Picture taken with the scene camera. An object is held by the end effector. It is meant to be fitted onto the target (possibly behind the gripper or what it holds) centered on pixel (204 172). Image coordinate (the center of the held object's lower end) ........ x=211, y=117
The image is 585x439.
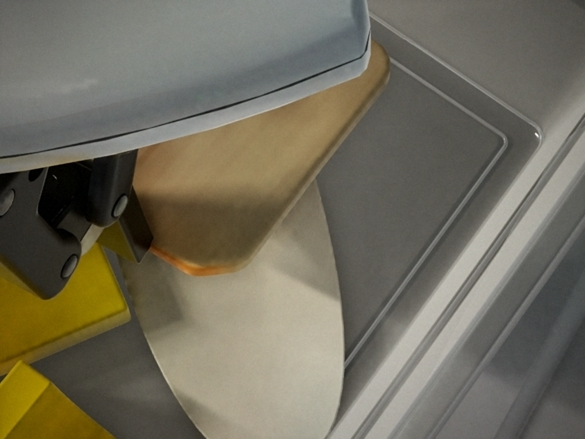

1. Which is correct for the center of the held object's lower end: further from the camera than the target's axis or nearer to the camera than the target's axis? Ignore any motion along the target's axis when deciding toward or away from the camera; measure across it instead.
Further
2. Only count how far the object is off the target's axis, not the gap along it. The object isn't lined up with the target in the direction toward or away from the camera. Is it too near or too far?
Too far
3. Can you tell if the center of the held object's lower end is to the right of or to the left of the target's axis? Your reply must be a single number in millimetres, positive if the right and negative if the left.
3.2
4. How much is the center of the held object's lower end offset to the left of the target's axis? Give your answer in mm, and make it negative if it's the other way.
-3.2
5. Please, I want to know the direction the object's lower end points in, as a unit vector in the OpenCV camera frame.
[0.00, 0.31, 0.95]
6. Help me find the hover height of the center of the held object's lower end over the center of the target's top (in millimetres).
30.2
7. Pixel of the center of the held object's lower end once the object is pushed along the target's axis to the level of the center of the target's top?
x=215, y=157
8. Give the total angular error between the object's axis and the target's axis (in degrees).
1
